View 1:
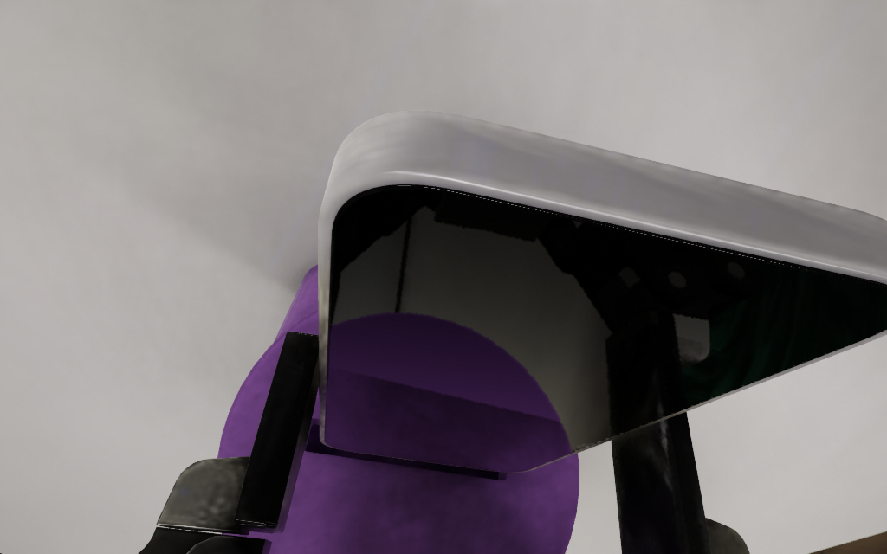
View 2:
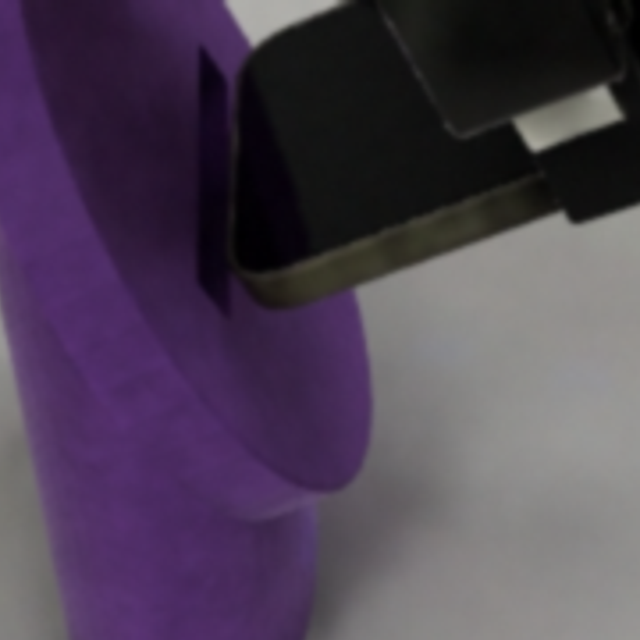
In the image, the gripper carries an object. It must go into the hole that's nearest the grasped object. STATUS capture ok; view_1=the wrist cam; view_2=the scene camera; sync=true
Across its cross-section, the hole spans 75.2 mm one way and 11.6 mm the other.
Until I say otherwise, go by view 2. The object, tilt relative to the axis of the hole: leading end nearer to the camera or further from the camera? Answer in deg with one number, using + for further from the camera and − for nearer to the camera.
1.2
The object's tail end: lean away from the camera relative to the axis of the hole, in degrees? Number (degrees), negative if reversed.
-1.2
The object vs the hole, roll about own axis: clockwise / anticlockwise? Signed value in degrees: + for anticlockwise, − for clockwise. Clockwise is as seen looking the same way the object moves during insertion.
1.2
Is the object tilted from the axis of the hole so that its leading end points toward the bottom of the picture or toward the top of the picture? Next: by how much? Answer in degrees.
3.5° up
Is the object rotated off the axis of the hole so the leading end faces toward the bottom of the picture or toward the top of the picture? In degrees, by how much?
3.5° up
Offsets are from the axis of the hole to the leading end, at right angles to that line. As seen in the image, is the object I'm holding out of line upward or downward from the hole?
downward
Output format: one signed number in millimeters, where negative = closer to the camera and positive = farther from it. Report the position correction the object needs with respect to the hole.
4.2
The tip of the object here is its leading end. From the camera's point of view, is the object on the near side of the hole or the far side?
The near side.
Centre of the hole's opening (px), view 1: (408, 449)
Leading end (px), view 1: (424, 448)
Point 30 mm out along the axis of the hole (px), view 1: (417, 435)
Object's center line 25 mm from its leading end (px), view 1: (438, 434)
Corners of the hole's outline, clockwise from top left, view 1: (309, 417), (508, 448), (506, 481), (301, 450)
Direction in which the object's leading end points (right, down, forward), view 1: [-0.21, 0.48, 0.85]
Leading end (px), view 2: (239, 181)
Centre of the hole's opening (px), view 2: (213, 175)
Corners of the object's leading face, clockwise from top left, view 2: (232, 66), (254, 99), (247, 305), (222, 272)
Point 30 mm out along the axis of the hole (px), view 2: (348, 110)
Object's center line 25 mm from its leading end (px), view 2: (356, 135)
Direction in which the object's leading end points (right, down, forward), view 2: [-0.89, 0.29, 0.35]
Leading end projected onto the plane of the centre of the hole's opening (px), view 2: (214, 193)
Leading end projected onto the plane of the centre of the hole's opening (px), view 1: (422, 450)
